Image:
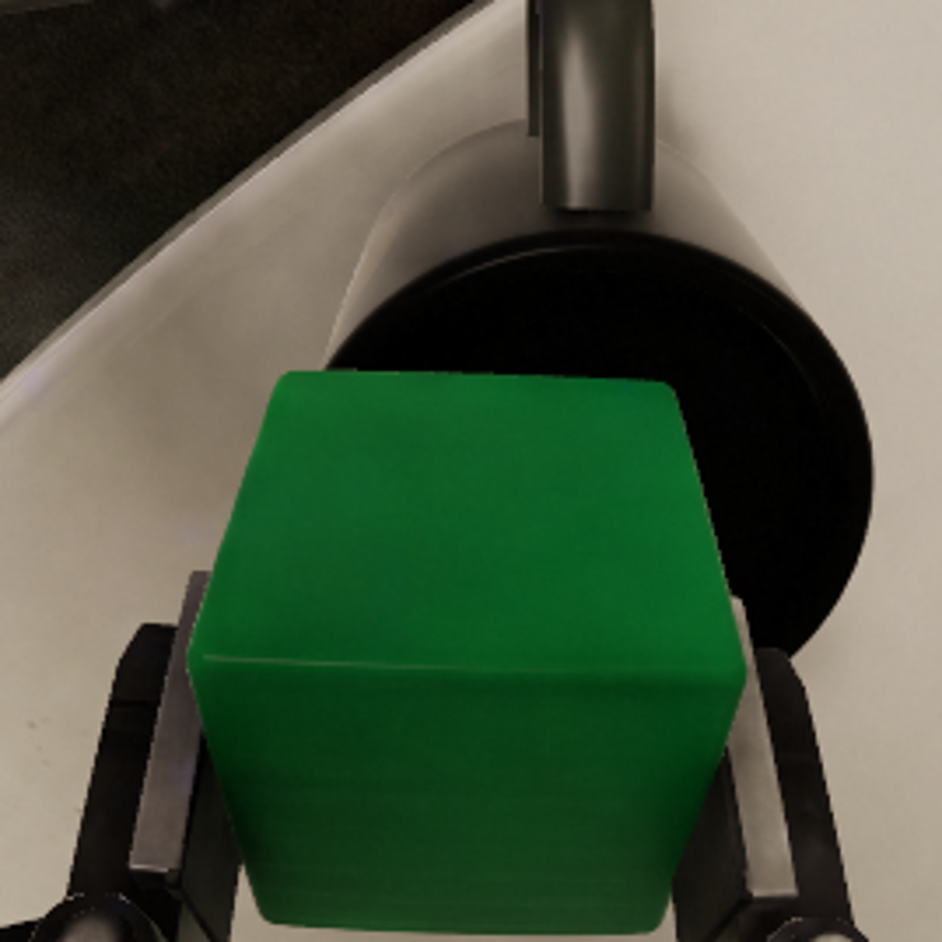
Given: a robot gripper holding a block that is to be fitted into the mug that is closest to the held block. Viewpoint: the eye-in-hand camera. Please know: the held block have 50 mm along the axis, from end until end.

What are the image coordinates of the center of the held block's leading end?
[471, 524]

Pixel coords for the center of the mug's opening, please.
[587, 533]

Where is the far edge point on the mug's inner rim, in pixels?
[586, 730]

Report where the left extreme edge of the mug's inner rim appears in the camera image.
[317, 544]

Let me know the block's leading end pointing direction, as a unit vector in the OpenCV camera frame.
[0.00, -0.63, 0.78]

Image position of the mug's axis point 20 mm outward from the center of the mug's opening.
[598, 619]

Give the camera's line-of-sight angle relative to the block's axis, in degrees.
39 degrees

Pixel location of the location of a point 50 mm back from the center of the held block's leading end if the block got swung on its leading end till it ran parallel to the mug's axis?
[457, 797]

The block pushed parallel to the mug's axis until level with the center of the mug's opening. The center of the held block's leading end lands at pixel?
[472, 510]

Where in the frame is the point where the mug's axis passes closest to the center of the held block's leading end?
[589, 547]

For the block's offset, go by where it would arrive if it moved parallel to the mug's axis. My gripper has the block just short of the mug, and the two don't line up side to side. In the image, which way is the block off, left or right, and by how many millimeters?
Left, 16.2 mm

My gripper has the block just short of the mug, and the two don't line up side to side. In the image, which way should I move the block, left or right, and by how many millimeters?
Right, 16.2 mm

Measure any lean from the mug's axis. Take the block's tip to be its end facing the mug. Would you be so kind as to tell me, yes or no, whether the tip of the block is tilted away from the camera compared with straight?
No

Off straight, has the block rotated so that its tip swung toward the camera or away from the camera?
Toward the camera

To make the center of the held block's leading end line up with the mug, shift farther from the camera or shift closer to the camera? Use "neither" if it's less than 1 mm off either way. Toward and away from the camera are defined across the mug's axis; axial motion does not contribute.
farther

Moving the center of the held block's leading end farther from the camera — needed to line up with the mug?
yes

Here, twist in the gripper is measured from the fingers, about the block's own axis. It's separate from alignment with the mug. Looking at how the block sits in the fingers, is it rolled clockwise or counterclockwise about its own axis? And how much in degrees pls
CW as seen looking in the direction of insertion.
counterclockwise, 1 degree

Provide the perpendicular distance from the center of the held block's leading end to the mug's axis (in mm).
16.8 mm
